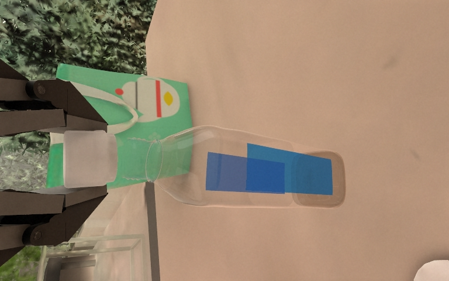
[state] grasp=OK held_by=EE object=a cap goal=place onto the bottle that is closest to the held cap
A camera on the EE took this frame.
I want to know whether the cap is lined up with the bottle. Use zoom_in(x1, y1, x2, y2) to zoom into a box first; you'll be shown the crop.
zoom_in(50, 90, 180, 220)
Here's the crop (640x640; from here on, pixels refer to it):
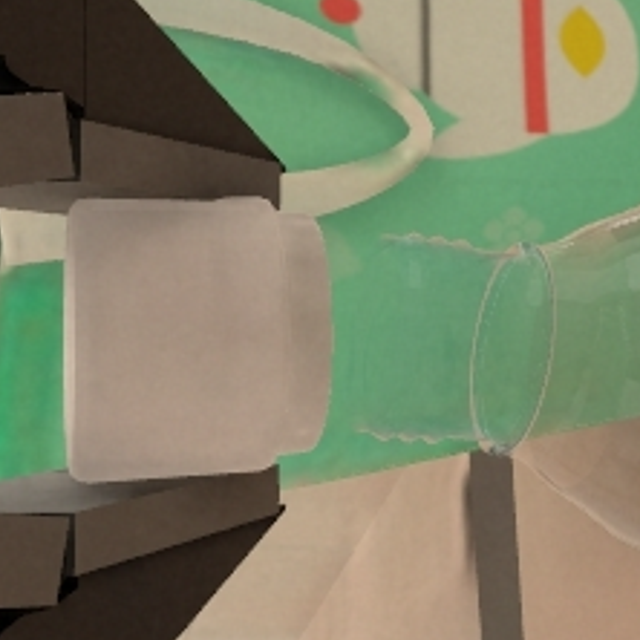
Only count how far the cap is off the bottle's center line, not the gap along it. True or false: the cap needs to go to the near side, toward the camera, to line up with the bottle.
False
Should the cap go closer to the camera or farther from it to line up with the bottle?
Farther
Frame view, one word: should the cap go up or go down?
up
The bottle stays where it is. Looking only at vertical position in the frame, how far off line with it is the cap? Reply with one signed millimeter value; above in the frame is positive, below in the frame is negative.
-1 mm
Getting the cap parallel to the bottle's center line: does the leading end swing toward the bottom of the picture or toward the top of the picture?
Down
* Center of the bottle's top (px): (387, 333)
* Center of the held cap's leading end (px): (307, 331)
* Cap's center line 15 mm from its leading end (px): (167, 336)
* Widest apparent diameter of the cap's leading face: 239 px
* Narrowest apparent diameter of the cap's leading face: 48 px
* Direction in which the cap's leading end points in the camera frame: [0.82, 0.00, 0.57]
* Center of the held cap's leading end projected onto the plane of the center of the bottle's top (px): (391, 340)
